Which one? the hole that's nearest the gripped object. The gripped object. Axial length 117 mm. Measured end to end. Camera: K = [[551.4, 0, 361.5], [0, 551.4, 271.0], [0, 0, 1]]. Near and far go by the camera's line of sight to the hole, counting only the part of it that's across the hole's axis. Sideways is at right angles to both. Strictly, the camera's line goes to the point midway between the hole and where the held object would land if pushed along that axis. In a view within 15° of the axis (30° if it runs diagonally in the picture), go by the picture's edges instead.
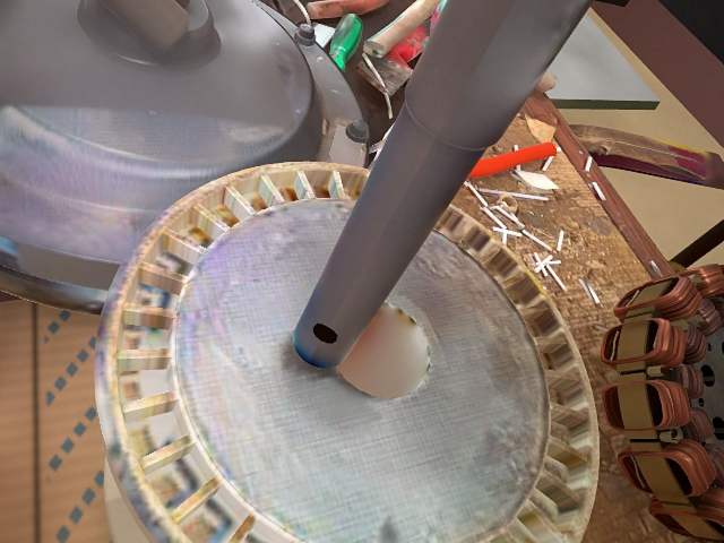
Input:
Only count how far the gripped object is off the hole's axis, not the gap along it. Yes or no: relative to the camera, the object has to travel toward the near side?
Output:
No

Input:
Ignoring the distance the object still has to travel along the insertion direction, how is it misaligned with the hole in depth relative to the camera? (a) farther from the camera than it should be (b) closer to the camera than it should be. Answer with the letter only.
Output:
b

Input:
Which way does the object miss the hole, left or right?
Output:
left

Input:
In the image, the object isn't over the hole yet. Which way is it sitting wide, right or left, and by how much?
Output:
Left, 12.2 mm

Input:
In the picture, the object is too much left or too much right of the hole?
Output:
Too much left
